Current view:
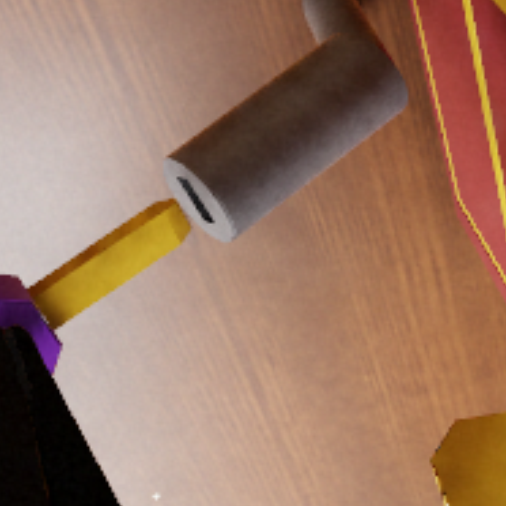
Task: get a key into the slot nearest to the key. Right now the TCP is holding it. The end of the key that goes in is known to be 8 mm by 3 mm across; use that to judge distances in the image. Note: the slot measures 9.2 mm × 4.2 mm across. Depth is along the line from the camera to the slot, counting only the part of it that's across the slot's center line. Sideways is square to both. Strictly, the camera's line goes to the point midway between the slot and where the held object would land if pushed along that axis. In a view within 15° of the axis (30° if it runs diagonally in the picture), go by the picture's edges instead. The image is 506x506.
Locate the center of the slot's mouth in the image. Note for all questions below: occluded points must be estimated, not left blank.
(195, 200)
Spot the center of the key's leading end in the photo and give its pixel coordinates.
(183, 213)
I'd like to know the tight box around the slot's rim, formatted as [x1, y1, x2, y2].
[176, 177, 216, 224]
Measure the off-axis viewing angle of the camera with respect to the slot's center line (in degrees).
72.4°
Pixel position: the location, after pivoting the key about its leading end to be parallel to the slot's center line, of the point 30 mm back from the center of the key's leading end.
(32, 326)
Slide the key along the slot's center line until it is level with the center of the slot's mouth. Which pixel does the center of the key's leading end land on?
(206, 195)
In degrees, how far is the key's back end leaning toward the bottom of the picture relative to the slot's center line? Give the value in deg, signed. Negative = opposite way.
-2.7
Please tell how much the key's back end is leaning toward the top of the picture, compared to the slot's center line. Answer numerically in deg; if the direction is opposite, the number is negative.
2.7
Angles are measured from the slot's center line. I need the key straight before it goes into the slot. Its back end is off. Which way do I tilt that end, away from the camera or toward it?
Toward the camera.
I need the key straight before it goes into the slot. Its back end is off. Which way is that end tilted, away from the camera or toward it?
Away from the camera.
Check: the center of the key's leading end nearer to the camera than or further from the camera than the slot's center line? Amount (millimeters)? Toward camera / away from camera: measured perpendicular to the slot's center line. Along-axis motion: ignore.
nearer, 5.9 mm
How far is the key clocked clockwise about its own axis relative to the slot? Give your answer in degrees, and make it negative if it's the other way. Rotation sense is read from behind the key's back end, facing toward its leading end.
21.3
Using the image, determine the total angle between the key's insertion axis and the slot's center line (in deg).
7.0°
